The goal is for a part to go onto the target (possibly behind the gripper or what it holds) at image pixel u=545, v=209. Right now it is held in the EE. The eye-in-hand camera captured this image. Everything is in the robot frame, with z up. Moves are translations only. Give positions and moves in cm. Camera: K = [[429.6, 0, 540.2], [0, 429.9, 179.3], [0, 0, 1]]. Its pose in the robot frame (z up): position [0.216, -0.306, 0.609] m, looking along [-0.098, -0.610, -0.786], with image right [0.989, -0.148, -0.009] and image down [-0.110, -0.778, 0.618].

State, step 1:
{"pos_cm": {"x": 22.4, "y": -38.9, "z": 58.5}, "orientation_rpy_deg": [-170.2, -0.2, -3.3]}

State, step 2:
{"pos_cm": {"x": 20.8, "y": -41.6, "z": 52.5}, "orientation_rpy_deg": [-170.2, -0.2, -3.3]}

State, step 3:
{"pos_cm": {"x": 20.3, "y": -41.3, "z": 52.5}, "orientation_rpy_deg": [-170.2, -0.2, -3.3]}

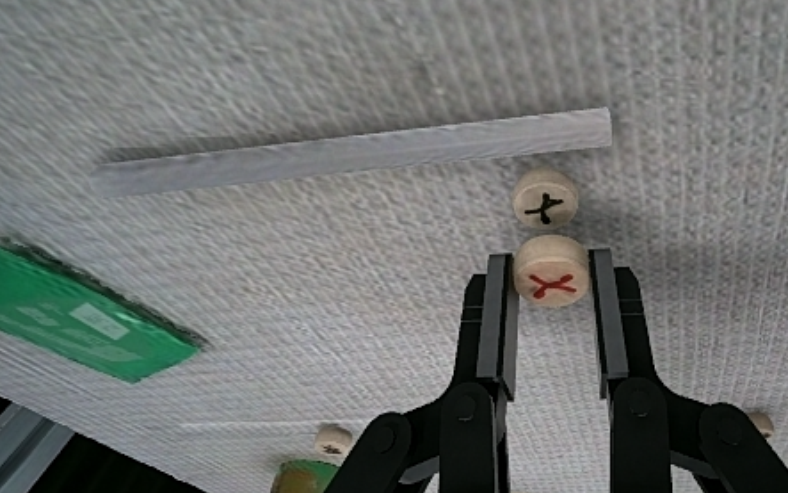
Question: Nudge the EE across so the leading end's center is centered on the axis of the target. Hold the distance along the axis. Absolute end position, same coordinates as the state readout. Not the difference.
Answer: {"x": 20.1, "y": -41.3, "z": 52.5}
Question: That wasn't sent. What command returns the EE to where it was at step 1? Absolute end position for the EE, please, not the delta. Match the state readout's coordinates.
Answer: {"x": 22.4, "y": -38.9, "z": 58.5}
